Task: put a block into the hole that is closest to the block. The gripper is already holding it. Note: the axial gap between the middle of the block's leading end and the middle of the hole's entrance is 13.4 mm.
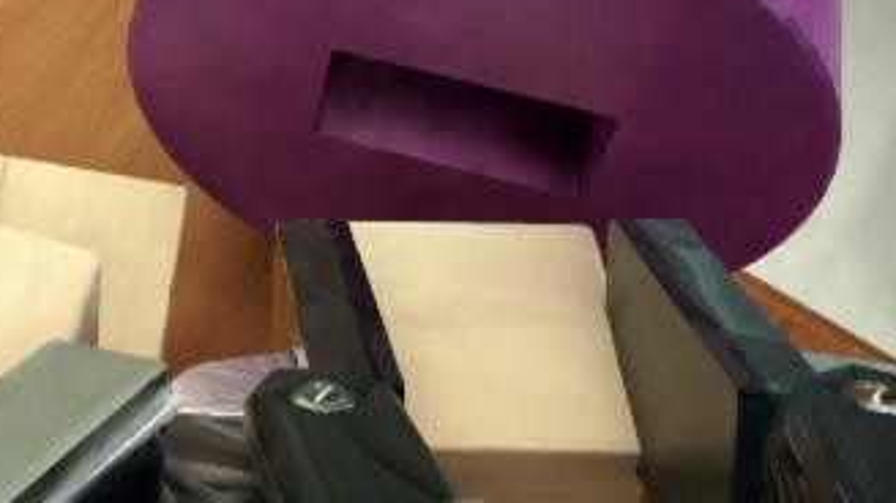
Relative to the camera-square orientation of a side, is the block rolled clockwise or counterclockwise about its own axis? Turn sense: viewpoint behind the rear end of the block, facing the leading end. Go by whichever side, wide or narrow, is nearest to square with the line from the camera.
clockwise

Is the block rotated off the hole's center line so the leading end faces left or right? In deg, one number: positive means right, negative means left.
-15

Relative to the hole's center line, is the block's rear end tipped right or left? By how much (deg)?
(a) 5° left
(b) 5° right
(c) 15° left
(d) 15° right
d

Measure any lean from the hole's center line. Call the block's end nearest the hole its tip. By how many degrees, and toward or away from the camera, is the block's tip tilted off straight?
9 degrees, away from the camera.

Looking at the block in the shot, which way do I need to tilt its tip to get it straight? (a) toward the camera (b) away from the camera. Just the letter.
a

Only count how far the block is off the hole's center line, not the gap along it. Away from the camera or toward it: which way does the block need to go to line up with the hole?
toward

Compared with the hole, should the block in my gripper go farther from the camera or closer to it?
It should go closer to the camera.

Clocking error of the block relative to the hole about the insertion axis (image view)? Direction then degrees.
CCW 4 deg

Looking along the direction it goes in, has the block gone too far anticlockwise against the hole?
Yes

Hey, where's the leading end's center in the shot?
(444, 263)

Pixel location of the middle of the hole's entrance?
(459, 125)

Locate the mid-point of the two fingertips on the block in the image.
(471, 309)

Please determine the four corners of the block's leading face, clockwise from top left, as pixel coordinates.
(315, 217), (592, 221), (567, 306), (305, 303)

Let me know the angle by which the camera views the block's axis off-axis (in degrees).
51°

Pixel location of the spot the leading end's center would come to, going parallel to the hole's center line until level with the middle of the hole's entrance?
(461, 166)
